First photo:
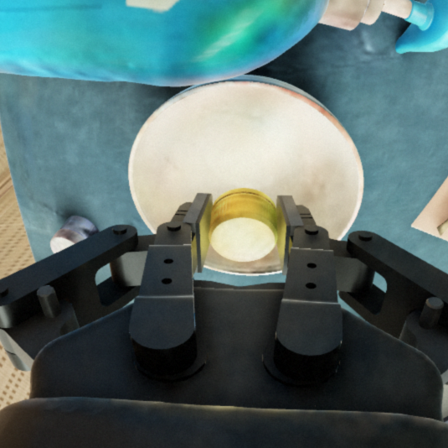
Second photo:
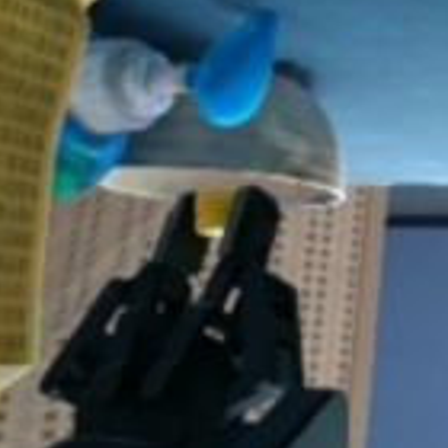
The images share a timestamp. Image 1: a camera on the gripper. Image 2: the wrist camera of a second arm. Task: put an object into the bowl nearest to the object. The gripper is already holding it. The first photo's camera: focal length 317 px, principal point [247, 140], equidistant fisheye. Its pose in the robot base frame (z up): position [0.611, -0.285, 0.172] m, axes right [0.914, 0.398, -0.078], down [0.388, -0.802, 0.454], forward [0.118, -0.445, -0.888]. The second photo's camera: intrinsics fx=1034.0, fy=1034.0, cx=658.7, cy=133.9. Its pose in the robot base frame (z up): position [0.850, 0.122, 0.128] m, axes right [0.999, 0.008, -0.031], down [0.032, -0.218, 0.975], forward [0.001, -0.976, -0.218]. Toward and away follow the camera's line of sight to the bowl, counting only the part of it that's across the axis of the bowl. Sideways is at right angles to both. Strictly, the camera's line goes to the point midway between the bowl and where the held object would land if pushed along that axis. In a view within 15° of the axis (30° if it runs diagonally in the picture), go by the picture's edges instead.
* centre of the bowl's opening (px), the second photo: [219, 189]
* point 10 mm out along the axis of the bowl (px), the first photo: [240, 213]
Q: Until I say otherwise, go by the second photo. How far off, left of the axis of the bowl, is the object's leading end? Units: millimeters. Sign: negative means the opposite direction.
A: -6.0
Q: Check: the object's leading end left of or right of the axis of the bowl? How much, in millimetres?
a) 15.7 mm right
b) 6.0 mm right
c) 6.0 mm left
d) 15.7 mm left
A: b
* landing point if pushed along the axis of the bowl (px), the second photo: [232, 192]
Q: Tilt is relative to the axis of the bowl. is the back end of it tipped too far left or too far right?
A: right
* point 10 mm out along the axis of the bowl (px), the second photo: [216, 210]
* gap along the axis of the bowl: 1.4 mm
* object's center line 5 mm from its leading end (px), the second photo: [231, 205]
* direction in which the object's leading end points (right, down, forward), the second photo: [-0.04, -0.97, 0.24]
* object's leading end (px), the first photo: [244, 213]
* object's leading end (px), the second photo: [232, 195]
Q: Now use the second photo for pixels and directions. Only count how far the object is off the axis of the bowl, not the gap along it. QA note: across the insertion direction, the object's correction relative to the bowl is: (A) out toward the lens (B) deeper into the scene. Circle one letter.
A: A
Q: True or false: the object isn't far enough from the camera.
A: False
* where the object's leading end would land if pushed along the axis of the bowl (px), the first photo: [244, 211]
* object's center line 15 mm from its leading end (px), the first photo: [243, 235]
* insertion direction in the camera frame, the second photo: [0.03, -0.98, 0.22]
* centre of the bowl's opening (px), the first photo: [242, 199]
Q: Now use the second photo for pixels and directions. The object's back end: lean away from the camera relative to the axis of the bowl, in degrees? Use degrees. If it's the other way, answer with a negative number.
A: -3
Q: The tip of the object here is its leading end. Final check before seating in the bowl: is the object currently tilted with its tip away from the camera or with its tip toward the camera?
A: It is tilted with its tip 3° away from the camera.
